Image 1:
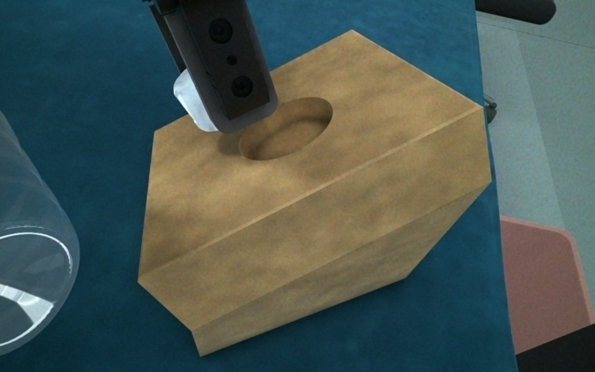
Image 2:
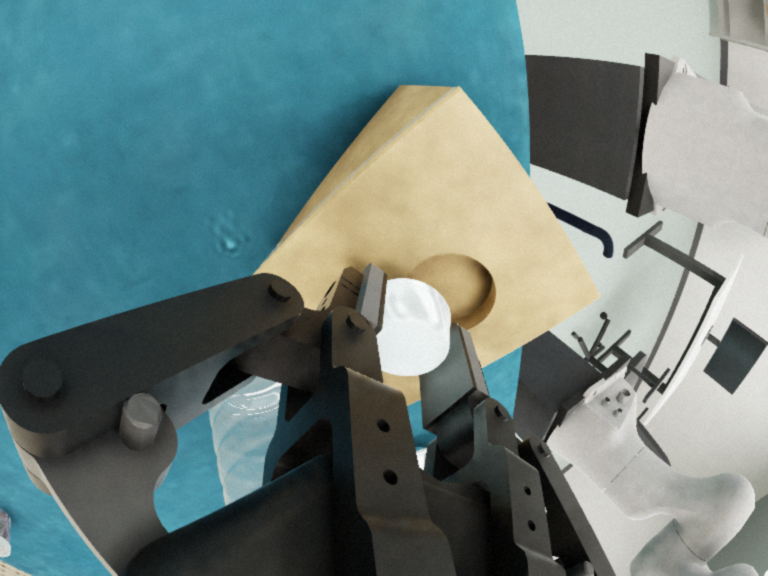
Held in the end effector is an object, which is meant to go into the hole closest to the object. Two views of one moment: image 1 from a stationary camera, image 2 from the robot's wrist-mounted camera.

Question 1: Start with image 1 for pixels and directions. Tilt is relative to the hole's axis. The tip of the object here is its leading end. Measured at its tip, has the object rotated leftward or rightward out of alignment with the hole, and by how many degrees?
Rightward, 5°

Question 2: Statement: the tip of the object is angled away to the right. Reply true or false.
true

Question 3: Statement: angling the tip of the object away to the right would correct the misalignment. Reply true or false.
false

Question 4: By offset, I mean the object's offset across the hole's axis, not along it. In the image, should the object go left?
No

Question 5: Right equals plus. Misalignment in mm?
-11.8 mm

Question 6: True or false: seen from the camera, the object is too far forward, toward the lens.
False

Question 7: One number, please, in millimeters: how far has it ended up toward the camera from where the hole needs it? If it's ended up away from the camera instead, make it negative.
-10.6 mm
